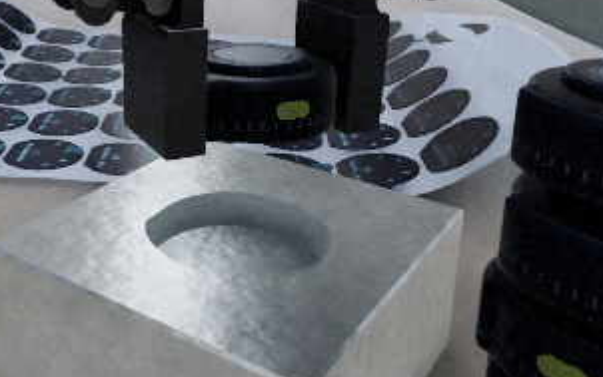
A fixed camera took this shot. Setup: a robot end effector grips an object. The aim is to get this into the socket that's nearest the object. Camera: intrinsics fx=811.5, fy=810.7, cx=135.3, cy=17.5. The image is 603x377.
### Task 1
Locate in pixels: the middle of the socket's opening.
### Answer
[237, 230]
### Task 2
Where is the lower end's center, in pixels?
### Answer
[247, 119]
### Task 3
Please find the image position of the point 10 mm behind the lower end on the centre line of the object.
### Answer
[247, 65]
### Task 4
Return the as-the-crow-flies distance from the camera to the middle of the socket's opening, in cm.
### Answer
15.2 cm
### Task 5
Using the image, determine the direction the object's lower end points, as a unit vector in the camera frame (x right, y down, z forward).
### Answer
[0.01, 0.99, 0.16]
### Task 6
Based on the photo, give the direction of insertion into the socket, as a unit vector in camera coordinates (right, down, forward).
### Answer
[-0.03, 0.98, 0.21]
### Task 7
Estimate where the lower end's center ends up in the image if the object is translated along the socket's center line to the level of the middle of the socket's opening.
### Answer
[240, 219]
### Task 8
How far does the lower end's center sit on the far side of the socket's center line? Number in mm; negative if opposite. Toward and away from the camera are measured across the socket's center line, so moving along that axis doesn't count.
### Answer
4
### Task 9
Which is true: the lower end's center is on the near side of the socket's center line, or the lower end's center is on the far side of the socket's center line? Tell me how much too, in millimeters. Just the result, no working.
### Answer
far side, 4 mm
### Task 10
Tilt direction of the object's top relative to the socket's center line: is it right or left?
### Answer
left
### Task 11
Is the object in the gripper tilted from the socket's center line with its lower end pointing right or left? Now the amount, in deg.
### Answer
right, 3°
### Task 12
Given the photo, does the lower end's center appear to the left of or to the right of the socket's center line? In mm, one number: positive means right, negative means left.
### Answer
0
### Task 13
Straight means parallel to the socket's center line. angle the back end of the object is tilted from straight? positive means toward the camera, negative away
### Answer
-2°
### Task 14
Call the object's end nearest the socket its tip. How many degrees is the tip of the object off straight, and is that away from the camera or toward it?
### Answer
2°, toward the camera
